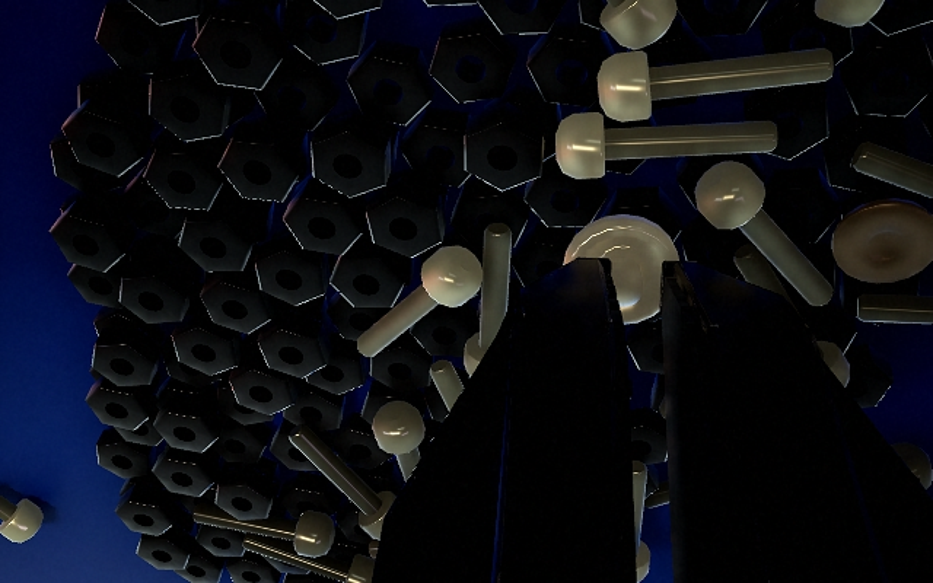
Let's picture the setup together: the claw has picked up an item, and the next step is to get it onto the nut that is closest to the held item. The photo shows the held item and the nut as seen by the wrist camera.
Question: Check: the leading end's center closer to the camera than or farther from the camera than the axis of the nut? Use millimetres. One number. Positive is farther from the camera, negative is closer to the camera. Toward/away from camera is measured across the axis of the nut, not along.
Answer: 0.7

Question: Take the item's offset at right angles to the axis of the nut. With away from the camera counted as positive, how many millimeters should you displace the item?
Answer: -0.7 mm

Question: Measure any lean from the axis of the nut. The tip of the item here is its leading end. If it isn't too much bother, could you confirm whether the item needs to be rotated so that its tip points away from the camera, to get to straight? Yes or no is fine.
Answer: No

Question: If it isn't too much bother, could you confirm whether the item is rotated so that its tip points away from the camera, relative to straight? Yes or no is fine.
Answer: Yes

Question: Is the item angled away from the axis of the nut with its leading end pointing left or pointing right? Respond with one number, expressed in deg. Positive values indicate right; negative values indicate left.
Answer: -5

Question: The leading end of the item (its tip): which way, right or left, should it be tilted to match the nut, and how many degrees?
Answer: Right, 5°

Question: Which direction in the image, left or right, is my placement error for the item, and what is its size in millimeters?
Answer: Left, 1.8 mm

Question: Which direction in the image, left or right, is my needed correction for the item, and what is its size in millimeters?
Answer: Right, 1.8 mm

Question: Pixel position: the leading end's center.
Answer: (620, 267)

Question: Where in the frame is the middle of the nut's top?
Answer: (640, 234)

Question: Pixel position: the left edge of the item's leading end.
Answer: (563, 266)

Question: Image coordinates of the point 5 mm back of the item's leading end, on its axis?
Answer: (623, 289)

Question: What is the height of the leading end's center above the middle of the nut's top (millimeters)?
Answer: 4.5

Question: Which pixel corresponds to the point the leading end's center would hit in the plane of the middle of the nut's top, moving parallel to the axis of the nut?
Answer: (622, 238)

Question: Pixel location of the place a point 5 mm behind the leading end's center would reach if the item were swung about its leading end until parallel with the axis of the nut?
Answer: (618, 300)
